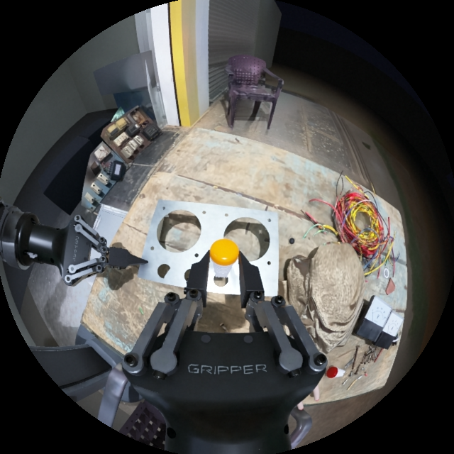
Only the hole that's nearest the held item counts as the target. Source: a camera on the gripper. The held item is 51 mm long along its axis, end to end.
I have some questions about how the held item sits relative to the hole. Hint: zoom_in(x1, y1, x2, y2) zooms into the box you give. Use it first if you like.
zoom_in(180, 200, 280, 300)
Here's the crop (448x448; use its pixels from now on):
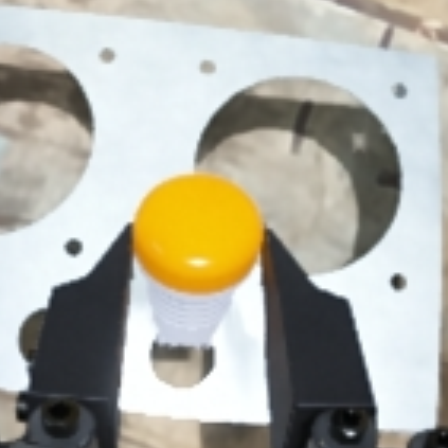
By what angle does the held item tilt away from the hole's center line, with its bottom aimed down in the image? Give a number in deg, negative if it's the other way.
21
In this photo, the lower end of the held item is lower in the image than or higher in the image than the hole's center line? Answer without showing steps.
higher
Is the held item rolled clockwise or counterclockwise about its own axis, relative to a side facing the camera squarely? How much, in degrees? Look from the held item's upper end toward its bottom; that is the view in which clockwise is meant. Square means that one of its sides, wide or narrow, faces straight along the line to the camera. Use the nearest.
counterclockwise, 5 degrees
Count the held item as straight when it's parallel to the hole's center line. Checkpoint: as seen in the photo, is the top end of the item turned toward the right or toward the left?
right
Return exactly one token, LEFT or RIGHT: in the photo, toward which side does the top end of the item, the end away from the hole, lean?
RIGHT
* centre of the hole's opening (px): x=182, y=357
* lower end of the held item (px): x=185, y=330
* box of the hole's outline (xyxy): [147, 323, 217, 392]
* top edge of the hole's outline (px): x=182, y=322
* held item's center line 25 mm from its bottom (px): x=191, y=279
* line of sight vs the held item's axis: 28 degrees
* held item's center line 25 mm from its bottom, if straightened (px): x=187, y=317
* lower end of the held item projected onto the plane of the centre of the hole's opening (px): x=182, y=344
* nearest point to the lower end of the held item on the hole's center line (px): x=184, y=345
